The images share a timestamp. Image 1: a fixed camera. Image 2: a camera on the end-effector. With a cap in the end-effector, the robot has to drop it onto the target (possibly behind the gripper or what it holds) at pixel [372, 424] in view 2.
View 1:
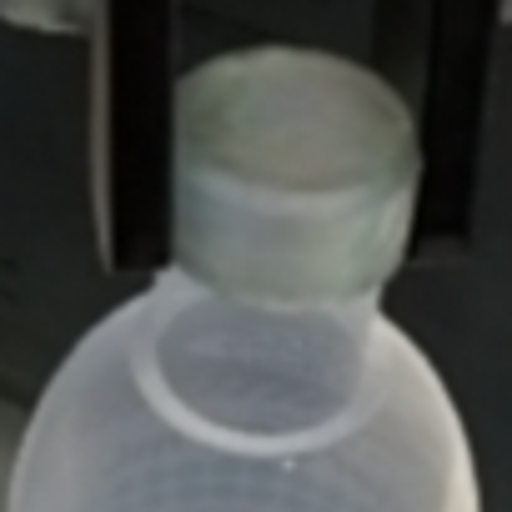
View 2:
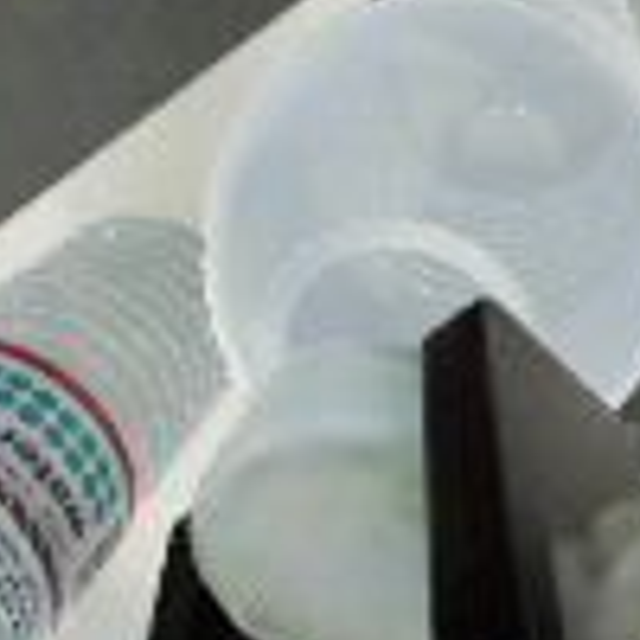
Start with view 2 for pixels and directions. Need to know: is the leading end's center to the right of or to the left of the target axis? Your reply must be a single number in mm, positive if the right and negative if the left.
2.3
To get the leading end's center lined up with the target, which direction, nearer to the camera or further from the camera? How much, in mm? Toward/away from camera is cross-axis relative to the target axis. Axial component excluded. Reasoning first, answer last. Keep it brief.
View 2: leading end at (380, 473), target at (372, 424)
View 1: leading end at (281, 220), target at (270, 261)
Let g be the gap along the axis, d the offset away from view 2's camera, and s the offset to the right in view 2
s ≈ 2.3 mm
In view 2 it looks 3.9 mm out along the axis: 0.51 g + 0.86 d - 0.02 s = 3.9
In view 1 it looks 0.7 mm across the axis (right is positive): 0.73 d - 0.68 s = 0.7
Solving: g = 2.5 mm, d = 3.1 mm
Final answer: Nearer, 3.1 mm
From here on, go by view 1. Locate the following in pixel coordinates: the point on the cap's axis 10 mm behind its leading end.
(289, 148)
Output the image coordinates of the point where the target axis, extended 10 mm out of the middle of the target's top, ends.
(278, 191)
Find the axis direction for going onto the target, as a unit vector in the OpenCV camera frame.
[-0.06, 0.71, 0.70]
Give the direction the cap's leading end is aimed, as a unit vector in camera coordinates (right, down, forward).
[-0.06, 0.72, 0.69]
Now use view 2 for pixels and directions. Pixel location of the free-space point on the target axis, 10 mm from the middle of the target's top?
(349, 481)
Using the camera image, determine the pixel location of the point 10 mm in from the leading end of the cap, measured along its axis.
(357, 537)
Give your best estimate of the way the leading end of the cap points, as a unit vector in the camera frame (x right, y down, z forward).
[0.15, -0.48, 0.86]
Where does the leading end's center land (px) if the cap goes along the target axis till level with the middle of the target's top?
(385, 459)
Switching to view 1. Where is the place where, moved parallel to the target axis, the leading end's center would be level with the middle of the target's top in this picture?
(279, 238)
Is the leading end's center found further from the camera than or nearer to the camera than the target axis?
Further
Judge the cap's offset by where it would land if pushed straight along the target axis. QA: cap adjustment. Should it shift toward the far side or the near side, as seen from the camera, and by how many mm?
Near side, 3.8 mm
